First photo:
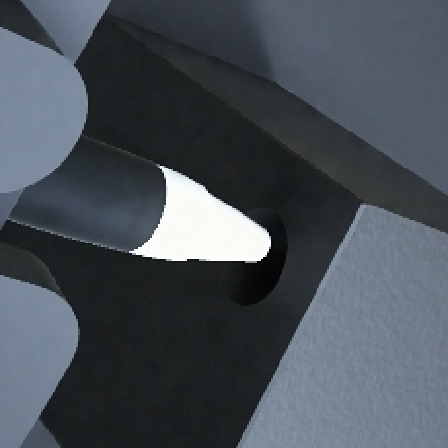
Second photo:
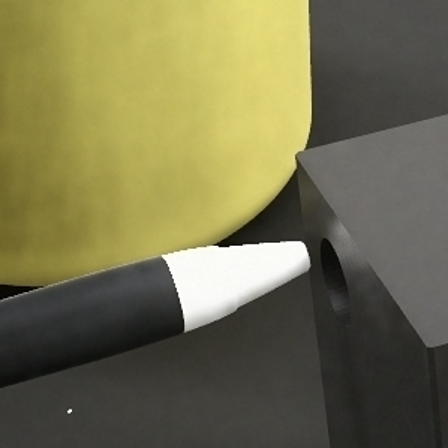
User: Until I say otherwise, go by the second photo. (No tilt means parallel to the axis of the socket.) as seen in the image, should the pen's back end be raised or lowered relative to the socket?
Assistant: it should be raised.
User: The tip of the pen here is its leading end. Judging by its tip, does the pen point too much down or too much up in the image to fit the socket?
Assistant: up
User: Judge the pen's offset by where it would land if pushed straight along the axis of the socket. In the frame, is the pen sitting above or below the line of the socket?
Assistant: Above
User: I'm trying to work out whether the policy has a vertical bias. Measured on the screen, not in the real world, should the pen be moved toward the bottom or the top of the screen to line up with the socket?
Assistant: Bottom
